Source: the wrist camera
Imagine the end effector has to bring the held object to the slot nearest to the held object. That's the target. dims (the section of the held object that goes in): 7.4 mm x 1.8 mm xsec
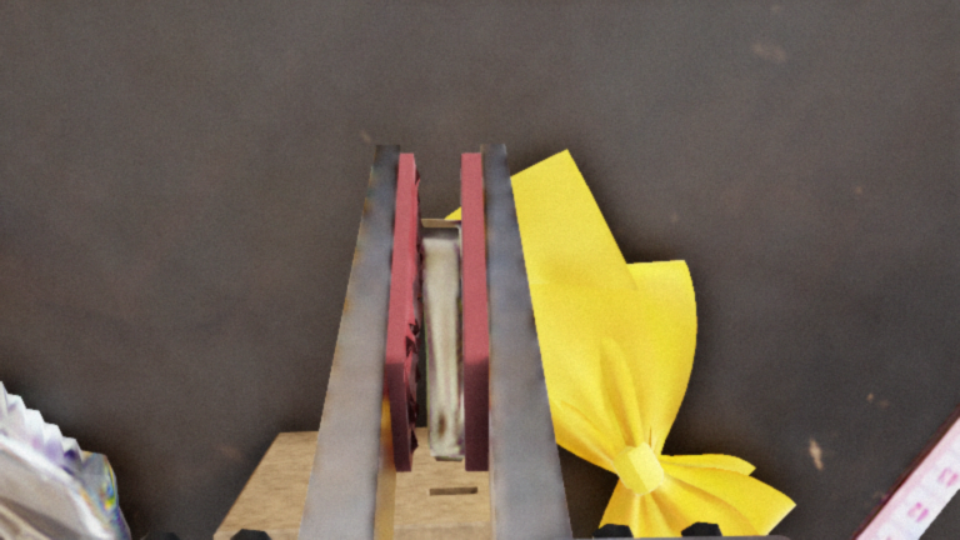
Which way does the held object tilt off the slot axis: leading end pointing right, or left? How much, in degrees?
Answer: 0 degrees
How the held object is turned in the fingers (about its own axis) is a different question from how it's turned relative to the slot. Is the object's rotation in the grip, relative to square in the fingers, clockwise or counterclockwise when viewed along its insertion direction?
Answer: Clockwise
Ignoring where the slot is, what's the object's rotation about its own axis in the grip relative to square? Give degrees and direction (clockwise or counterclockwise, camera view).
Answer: 7° clockwise
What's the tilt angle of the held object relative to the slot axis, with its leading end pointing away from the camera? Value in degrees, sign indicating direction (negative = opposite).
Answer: 18
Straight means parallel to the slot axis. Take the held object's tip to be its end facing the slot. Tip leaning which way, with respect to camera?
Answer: Away from the camera.
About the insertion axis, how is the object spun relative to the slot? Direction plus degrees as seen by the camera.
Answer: CW 6°
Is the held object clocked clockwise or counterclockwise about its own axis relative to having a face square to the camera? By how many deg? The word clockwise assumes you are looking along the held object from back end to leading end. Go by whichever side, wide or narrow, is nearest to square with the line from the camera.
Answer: 9 degrees clockwise
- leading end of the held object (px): (449,460)
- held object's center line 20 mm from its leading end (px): (445,363)
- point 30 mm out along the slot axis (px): (445,326)
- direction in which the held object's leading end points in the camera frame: [0.01, 0.89, 0.45]
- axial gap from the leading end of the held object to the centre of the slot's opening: 6.3 mm
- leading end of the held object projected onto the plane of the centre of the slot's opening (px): (450,494)
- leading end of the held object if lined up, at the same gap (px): (450,457)
